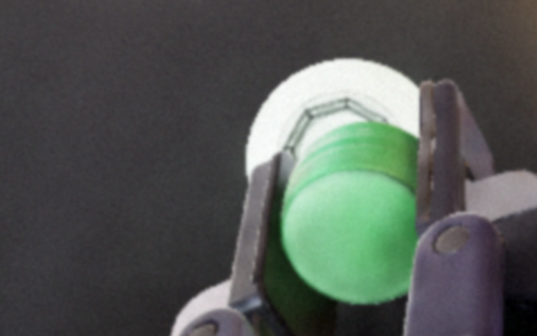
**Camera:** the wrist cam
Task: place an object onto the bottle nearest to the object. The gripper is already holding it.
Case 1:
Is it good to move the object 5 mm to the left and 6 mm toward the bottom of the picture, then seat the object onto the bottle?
Not yet. That move goes the wrong way. Tilt the object's rear end 5° to the right and 25° toward the top of the picture, pivoting on its leading end. Shift the object 5 mm to the left and 6 mm toward the top of the picture. Then slide it straight on.

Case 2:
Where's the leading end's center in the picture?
(369, 187)

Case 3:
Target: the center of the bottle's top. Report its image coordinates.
(340, 155)

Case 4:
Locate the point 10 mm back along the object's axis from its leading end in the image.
(364, 215)

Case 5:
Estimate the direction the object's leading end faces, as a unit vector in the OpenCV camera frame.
[0.08, -0.32, 0.94]

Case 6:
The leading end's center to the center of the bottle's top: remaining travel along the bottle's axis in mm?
Hard to tell when looking along the axis: roughly 0 to 18 mm. A side view would settle it.

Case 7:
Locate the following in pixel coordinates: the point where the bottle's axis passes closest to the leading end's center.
(338, 154)

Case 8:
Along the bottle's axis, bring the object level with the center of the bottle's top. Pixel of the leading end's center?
(369, 186)
